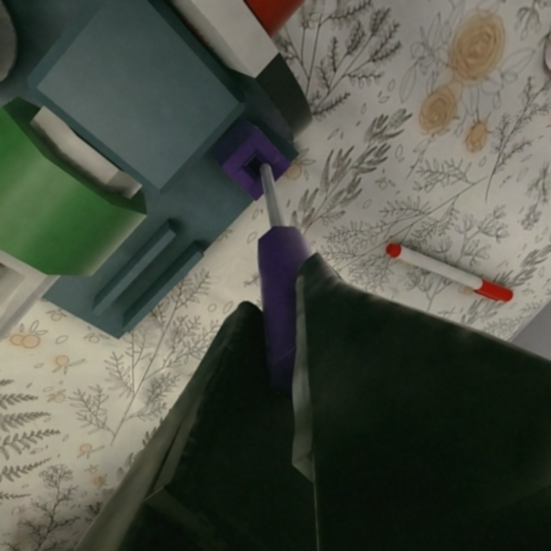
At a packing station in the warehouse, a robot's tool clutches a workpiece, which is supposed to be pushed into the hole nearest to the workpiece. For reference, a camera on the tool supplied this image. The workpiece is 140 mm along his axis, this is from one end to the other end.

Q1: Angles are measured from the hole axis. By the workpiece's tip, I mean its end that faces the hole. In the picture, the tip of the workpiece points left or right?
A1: right

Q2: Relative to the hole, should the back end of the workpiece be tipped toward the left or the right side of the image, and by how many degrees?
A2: Toward the right side, 10.9 degrees

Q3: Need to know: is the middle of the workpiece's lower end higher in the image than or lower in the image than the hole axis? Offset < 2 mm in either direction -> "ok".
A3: ok

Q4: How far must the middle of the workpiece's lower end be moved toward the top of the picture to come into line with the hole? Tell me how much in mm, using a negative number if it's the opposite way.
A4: 0

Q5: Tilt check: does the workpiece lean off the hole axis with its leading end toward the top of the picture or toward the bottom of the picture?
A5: Up

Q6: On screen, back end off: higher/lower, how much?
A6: Lower, 3.0°

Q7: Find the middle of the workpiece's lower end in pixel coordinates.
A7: (265, 167)

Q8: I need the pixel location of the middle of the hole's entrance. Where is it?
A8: (256, 166)

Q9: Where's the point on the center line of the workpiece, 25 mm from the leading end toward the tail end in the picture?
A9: (268, 184)

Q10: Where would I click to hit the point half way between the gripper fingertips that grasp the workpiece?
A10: (311, 321)

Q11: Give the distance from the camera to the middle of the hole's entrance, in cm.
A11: 20.9 cm

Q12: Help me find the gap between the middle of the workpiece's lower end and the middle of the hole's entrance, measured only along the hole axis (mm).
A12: 2

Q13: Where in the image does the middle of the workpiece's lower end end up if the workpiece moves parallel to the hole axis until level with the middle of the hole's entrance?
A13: (264, 166)

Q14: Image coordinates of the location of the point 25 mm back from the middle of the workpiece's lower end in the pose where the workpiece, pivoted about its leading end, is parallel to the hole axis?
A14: (279, 181)
